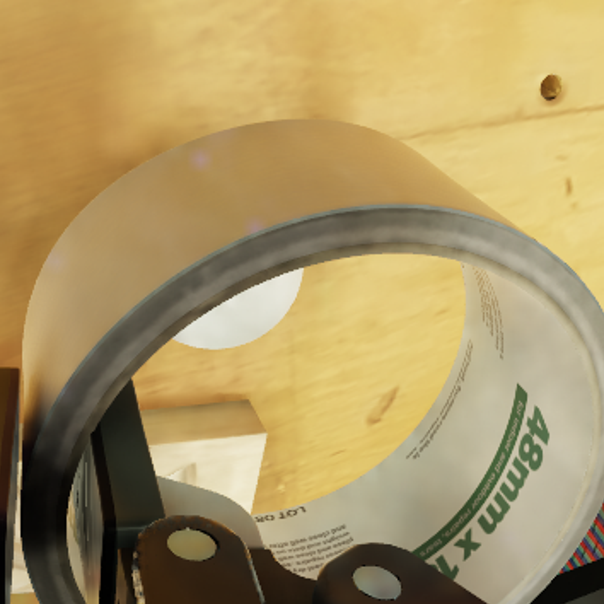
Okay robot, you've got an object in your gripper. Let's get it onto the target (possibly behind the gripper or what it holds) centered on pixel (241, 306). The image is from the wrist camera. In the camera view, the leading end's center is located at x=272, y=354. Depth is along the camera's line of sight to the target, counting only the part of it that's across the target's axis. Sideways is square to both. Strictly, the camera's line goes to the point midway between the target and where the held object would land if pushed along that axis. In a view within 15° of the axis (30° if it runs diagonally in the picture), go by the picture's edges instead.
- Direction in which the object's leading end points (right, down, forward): [-0.14, -0.56, 0.82]
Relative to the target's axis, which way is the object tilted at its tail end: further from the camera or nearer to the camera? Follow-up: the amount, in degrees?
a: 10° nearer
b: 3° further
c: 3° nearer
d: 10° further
a
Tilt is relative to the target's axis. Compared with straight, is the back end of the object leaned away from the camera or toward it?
Toward the camera
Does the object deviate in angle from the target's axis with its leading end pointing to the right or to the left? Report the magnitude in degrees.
Right, 1°
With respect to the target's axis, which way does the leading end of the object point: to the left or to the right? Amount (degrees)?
Right, 1°
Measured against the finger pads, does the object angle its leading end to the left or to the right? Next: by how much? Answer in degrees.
0°
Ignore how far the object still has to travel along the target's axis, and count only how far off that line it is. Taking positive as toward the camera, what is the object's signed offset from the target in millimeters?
+3 mm
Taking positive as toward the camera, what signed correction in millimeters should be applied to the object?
-3 mm
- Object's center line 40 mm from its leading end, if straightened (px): x=357, y=506
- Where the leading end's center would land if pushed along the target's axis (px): x=237, y=296
